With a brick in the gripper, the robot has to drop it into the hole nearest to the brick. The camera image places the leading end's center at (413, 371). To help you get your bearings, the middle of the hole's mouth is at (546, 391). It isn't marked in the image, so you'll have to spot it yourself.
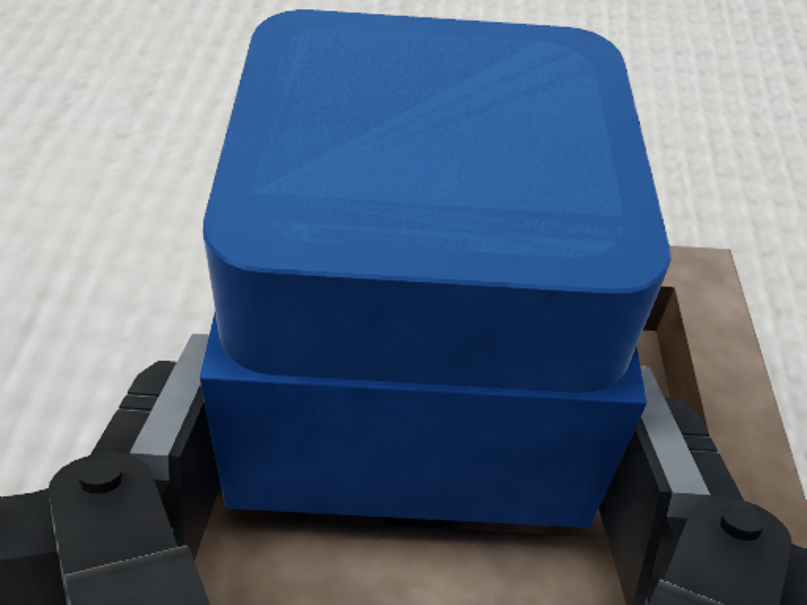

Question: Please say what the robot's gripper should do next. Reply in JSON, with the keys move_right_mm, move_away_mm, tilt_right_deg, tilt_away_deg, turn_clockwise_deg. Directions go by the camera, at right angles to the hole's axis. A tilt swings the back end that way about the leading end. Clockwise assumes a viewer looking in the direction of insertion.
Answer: {"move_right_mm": 26.7, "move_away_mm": 8.1, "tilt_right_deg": 0, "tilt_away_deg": 0, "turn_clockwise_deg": 0}
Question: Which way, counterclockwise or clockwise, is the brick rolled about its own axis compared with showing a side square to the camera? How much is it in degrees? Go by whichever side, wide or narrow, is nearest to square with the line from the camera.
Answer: Counterclockwise, 4°
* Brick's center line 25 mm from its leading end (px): (422, 284)
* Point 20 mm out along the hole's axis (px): (565, 328)
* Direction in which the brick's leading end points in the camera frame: [-0.06, 0.66, 0.75]
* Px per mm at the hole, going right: 5.0
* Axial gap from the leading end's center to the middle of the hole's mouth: 7.9 mm
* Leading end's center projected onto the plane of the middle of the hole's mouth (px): (410, 395)
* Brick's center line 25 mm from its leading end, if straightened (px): (422, 284)
